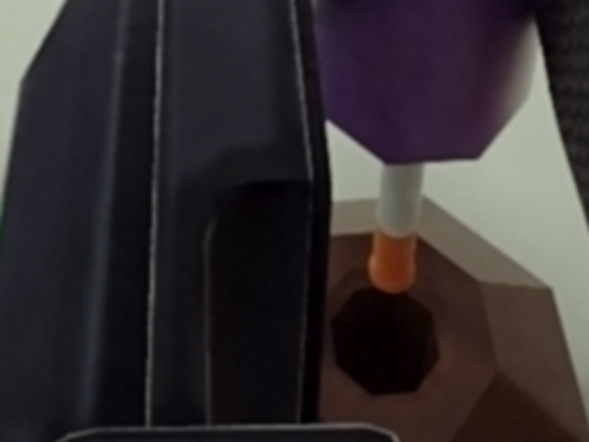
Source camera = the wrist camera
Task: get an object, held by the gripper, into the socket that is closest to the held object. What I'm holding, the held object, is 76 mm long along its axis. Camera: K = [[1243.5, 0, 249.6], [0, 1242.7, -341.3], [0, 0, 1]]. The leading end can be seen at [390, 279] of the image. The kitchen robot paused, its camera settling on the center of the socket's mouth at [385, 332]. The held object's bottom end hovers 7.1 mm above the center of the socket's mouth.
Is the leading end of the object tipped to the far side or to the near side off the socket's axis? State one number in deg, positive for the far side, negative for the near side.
1
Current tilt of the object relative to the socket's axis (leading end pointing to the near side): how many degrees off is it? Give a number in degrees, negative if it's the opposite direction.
-1
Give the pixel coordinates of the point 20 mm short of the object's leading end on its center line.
[402, 171]
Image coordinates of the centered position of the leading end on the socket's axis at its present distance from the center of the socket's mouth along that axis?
[389, 298]
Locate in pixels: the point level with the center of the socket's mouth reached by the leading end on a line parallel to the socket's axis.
[386, 313]
